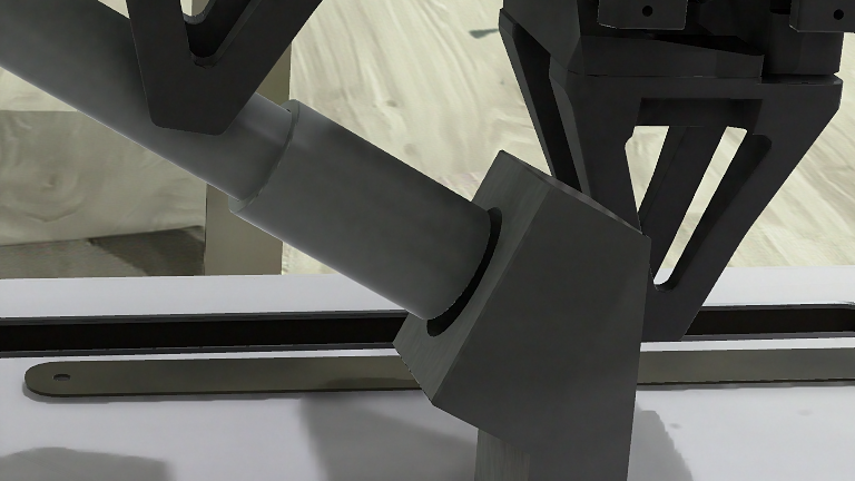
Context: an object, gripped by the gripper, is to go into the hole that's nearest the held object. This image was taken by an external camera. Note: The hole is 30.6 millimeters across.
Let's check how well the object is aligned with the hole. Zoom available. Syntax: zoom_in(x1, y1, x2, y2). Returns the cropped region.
zoom_in(180, 20, 590, 430)
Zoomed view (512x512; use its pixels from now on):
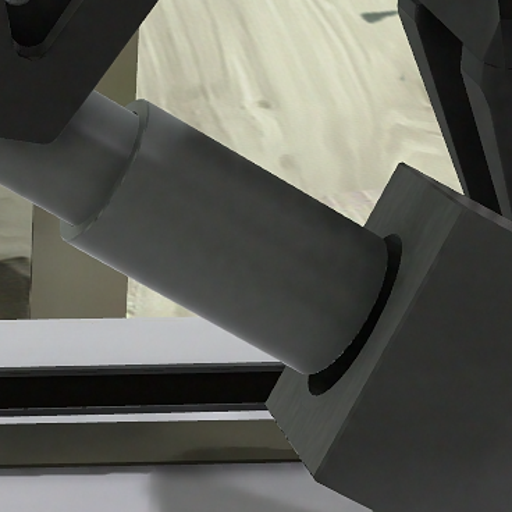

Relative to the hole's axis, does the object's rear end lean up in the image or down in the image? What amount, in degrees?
Up, 2 degrees

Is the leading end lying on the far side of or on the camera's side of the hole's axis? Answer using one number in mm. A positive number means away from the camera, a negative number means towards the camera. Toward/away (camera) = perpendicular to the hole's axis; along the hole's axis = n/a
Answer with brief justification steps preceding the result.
Leading end at (341, 305), hole at (354, 314)
Gap along the axis ≈ 2.6 mm
Pushed straight in, it lands at (355, 312)
Its miss has a component of 0.3 px away from the camera
Scale that way ≈ 1.52 px/mm
Offset = 0.3 / 1.52 = 0.2 mm
So: 0.2

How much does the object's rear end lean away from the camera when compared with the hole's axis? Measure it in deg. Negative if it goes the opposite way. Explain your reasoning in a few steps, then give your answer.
If it were straight, the object would be seen about 75° from end-on
It's seen about 69° from end-on
Its rear end leans 75 - 69 = 6° towards the camera, so its leading end points away from the camera
So: -6
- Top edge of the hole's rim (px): (396, 233)
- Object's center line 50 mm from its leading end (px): (92, 163)
